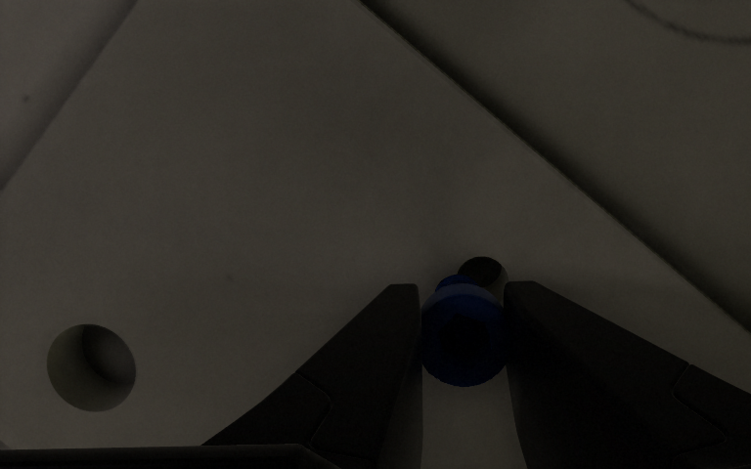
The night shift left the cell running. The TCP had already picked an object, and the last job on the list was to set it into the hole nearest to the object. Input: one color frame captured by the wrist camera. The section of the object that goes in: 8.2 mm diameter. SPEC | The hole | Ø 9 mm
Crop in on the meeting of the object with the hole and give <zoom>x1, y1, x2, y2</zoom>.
<zoom>420, 250, 580, 410</zoom>
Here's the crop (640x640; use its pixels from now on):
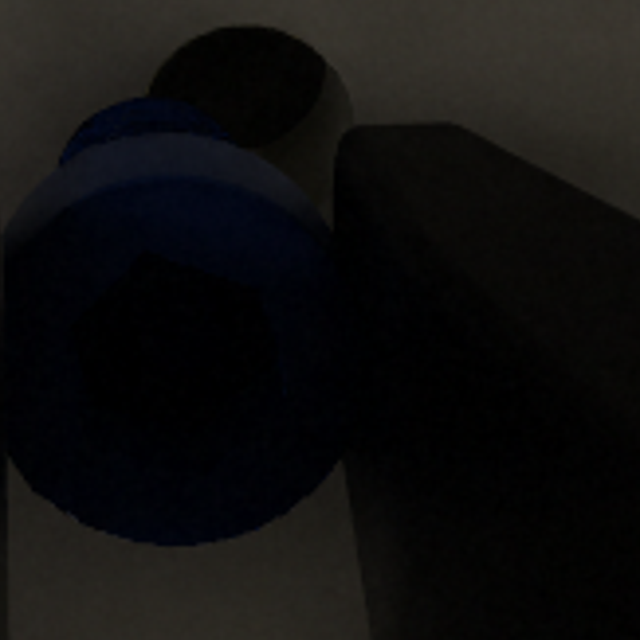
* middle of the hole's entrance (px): (246, 129)
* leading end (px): (150, 188)
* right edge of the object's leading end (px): (249, 190)
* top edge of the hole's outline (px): (248, 26)
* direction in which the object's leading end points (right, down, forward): [0.08, -0.13, 0.99]
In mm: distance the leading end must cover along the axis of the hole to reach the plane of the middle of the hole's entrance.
Can't tell exactly when looking along the axis: probably 0 to 13 mm. A look from the side would help.
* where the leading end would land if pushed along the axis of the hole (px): (149, 176)
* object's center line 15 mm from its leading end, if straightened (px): (159, 289)
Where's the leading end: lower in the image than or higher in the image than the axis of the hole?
lower
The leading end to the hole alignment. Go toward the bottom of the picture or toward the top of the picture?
up
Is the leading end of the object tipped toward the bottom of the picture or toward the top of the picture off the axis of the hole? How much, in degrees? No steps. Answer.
3° down
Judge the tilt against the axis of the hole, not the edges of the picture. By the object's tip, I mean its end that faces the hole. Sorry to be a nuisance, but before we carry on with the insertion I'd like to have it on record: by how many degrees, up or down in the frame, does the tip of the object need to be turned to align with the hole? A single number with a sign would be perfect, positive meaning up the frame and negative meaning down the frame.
+3°
